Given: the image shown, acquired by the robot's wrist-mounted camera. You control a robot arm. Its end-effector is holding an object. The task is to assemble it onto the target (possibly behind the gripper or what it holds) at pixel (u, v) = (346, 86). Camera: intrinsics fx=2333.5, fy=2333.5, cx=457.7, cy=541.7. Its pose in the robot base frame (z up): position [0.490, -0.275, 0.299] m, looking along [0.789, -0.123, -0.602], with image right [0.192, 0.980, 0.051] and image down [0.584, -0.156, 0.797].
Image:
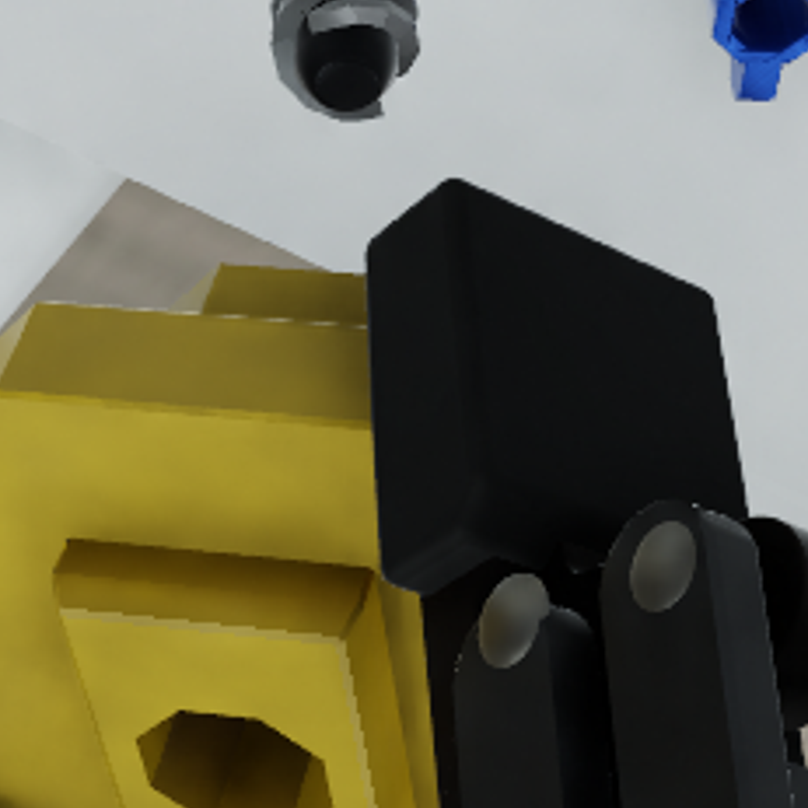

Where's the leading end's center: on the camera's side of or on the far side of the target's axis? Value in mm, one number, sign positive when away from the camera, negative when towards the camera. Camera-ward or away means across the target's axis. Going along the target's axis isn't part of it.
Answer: 6

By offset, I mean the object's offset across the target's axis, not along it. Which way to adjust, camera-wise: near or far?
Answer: Near.

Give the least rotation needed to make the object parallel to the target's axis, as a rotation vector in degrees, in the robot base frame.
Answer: [-14, 7, 0]

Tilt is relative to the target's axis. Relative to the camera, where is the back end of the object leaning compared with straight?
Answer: Toward the camera

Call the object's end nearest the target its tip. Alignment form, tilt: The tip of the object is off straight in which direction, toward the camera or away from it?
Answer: The tip is off straight by 3.8° away from the camera.

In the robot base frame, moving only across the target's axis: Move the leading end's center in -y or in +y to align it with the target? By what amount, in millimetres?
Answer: +y, 2 mm
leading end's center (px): (345, 435)
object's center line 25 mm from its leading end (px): (242, 752)

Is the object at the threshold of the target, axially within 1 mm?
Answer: no
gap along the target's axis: 25 mm
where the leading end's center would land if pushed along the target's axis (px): (337, 155)
